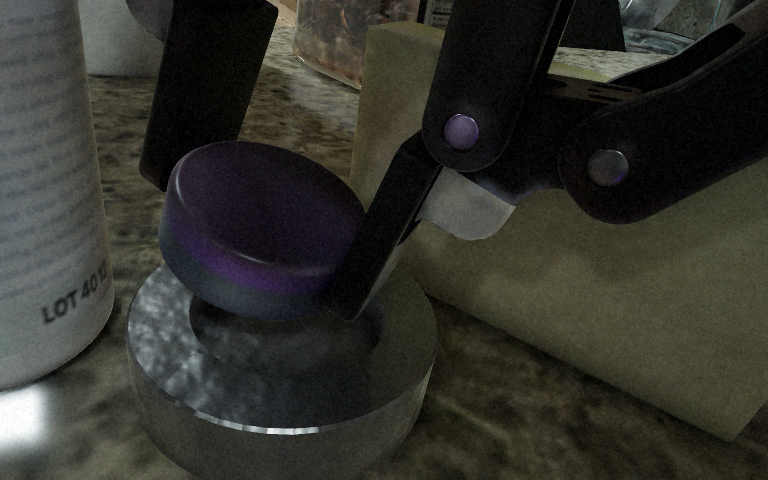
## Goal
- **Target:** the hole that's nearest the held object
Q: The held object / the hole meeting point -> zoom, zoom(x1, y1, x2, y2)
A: zoom(40, 60, 460, 480)
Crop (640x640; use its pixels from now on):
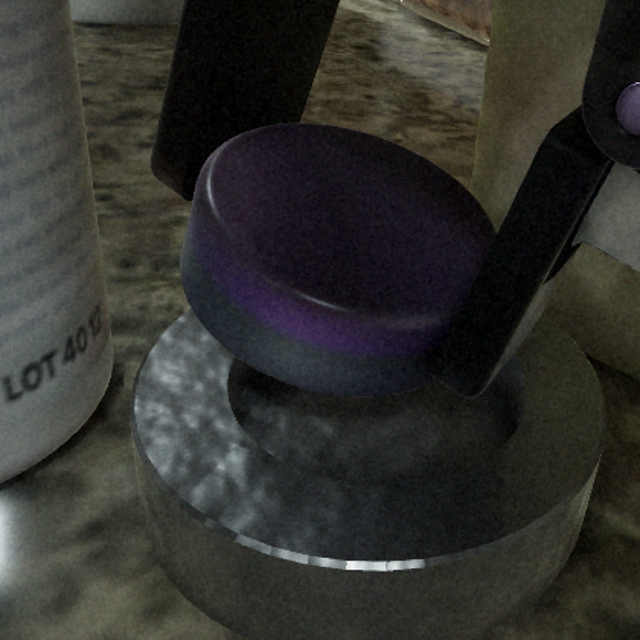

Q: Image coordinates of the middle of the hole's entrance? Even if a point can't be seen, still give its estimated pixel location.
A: (382, 376)

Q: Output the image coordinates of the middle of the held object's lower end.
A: (335, 286)

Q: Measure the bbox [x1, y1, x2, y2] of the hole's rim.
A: [227, 295, 526, 484]

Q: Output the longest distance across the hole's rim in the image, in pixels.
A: 300

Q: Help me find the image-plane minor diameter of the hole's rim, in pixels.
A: 189

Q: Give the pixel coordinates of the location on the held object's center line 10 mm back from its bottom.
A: (355, 230)

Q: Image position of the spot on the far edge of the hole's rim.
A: (384, 295)

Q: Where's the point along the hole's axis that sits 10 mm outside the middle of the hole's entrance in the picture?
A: (387, 318)

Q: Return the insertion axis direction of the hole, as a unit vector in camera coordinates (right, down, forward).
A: [-0.16, 0.84, 0.51]

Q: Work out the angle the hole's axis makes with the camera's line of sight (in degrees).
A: 51

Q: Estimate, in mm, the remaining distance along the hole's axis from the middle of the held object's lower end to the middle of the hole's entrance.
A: 12.0 mm

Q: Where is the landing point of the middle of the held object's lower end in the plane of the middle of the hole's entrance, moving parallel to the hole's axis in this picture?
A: (332, 356)

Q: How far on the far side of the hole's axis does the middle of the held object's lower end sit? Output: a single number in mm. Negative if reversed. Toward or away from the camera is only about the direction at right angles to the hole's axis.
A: 4.1

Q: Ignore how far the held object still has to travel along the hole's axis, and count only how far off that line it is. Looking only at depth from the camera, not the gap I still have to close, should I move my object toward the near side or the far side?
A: Toward the near side.

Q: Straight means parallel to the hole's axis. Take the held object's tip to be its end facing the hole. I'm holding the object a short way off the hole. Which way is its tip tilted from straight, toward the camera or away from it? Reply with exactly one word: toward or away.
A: away

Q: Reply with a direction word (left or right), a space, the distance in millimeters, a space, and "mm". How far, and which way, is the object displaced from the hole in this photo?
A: left 7.2 mm

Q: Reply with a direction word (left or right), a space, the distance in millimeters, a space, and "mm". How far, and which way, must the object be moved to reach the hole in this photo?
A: right 7.2 mm

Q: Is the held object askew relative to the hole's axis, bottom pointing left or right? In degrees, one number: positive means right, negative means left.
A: -13

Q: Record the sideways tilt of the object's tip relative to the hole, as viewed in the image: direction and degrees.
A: Left, 13°

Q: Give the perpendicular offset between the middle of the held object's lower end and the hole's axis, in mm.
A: 8.3
